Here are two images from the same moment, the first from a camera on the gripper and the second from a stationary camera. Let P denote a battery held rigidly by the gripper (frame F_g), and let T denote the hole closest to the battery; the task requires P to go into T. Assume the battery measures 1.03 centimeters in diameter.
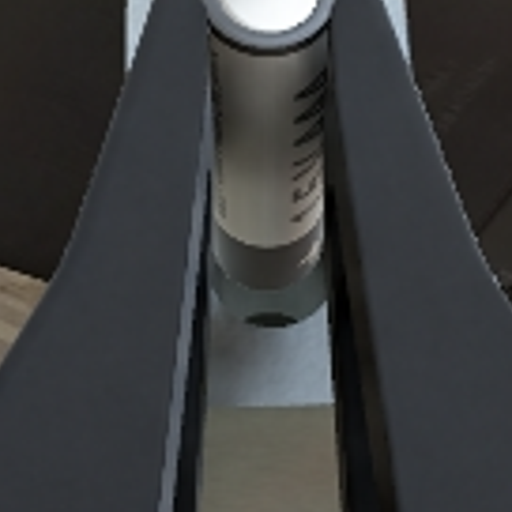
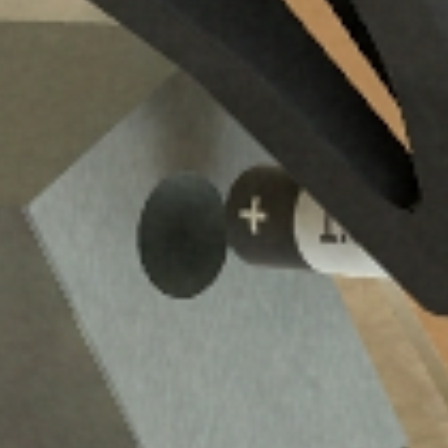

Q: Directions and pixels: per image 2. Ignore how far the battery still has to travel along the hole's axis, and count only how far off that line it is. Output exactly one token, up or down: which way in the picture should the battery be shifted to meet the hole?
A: down
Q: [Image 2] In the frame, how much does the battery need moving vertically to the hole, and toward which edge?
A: 2.5 mm, toward the bottom edge
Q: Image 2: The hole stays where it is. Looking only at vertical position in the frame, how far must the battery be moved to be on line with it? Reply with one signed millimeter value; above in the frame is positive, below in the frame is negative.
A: -2.5 mm
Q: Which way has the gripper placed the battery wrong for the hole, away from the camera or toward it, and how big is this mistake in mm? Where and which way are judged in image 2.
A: Toward the camera, 0.9 mm.
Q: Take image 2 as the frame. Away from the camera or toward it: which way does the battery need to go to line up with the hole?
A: away
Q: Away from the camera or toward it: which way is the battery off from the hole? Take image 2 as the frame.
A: toward
